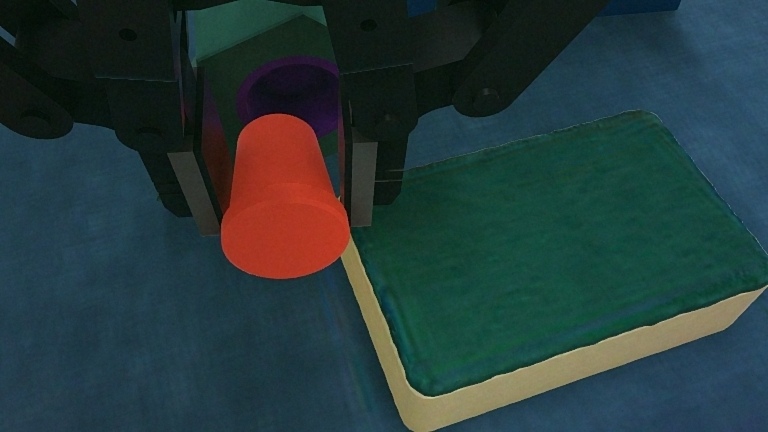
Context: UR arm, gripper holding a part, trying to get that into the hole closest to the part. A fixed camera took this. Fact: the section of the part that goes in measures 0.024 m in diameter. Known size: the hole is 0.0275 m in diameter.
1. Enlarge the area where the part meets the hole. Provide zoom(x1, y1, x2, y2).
zoom(100, 0, 460, 360)
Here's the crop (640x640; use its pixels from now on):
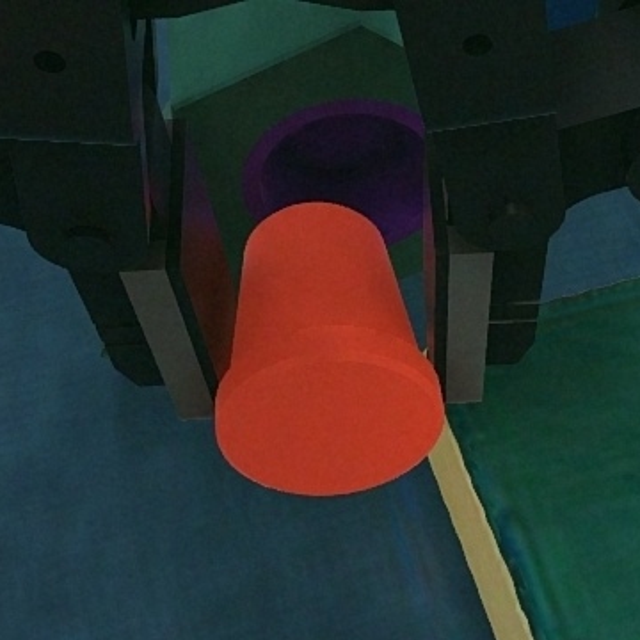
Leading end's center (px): (315, 252)
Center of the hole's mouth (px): (349, 181)
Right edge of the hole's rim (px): (437, 170)
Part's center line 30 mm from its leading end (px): (330, 408)
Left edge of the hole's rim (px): (260, 193)
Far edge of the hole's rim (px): (357, 242)
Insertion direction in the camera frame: [-0.19, -0.80, 0.57]
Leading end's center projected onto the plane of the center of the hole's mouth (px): (305, 179)

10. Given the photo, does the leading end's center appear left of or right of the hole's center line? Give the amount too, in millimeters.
Left, 6.7 mm

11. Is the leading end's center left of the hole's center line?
Yes

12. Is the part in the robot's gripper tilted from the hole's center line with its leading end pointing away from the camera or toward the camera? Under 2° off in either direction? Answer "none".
Away

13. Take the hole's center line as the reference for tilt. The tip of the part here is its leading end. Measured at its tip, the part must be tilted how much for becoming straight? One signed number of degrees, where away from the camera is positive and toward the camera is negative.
-5°

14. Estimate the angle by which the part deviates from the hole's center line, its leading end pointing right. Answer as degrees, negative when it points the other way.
1

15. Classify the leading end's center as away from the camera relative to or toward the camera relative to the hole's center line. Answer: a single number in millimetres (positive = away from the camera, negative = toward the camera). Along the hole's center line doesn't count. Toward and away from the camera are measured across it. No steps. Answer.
-1.7
